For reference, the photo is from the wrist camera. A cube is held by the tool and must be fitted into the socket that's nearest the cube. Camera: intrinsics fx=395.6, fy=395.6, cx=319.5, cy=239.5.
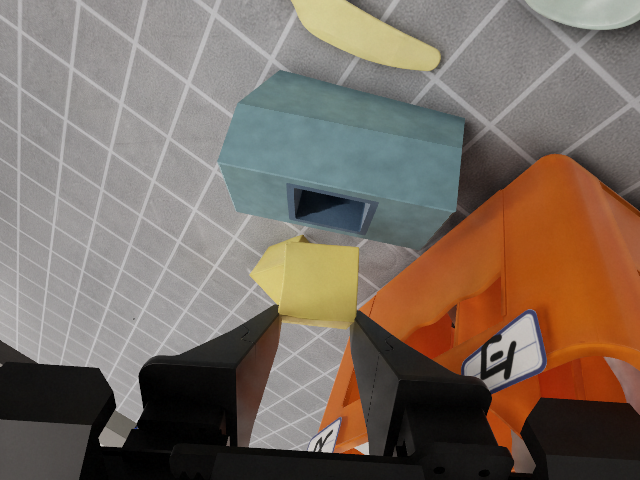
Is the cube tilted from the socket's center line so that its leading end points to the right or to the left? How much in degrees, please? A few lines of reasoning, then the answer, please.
Leading end at (320, 254)
30 mm back along its center line: (316, 314)
If it were straight, that would be at (307, 312)
The difference has a component of 9.1 px to the right
At about 2.08 px/mm, that's 9.1 / 2.08 = 4.4 mm
Its tail end leans asin(4.4 / 30) = 8° that way, so its leading end points to the left
Answer: left, 8°

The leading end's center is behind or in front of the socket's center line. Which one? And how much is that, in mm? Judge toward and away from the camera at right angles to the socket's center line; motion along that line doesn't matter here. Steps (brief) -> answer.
Leading end at (320, 254), socket at (329, 211)
Gap along the axis ≈ 20.2 mm
Pushed straight in, it lands at (328, 219)
Its miss has a component of 7.5 px away from the viewer
Scale that way ≈ 0.79 px/mm
Offset = 7.5 / 0.79 = 9.5 mm
Answer: behind, 9.5 mm

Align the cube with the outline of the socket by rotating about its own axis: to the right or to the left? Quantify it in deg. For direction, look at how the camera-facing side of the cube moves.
left, 2°
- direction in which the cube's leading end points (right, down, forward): [0.06, -0.94, 0.35]
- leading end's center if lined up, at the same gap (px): (321, 248)
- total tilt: 8°
